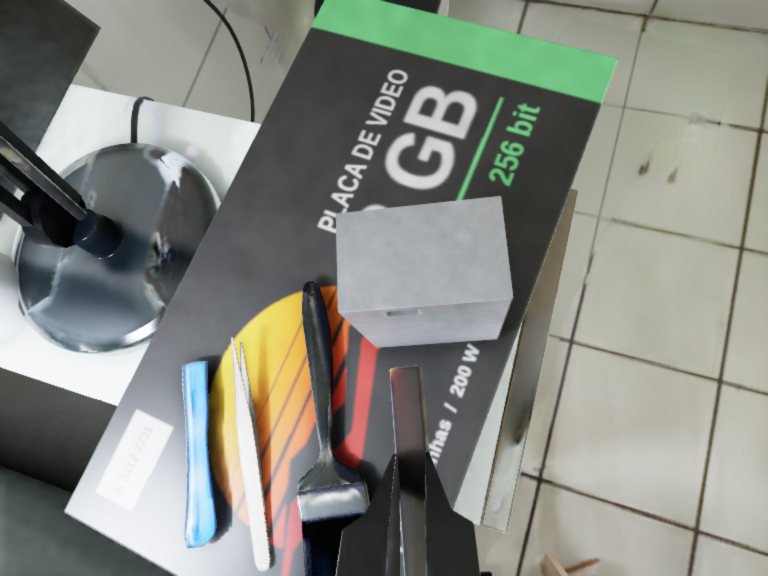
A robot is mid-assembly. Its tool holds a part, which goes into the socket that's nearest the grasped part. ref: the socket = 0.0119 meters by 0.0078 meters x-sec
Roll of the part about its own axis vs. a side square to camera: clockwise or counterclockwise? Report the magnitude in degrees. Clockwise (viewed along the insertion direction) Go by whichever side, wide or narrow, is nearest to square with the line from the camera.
13.2 degrees counterclockwise

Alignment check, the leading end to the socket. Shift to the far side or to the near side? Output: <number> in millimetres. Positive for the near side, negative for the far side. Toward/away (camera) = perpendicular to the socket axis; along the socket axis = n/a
0.4

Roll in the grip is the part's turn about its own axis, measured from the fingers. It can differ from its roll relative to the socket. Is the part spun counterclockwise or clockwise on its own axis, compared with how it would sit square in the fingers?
Counterclockwise

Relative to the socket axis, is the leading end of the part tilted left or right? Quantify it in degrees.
1.2 degrees left

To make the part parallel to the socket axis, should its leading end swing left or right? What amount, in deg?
1.2 degrees right

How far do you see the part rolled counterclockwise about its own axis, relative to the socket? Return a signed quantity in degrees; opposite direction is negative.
7.5
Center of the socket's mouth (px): (403, 312)
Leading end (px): (405, 367)
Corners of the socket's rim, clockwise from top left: (384, 311), (419, 309), (421, 314), (387, 316)
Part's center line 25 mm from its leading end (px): (412, 444)
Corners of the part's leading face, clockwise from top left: (388, 368), (418, 365), (422, 367), (393, 370)
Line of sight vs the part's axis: 82.8 degrees
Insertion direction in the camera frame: [-0.05, -0.96, 0.27]
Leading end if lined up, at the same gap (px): (406, 367)
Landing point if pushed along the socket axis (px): (402, 313)
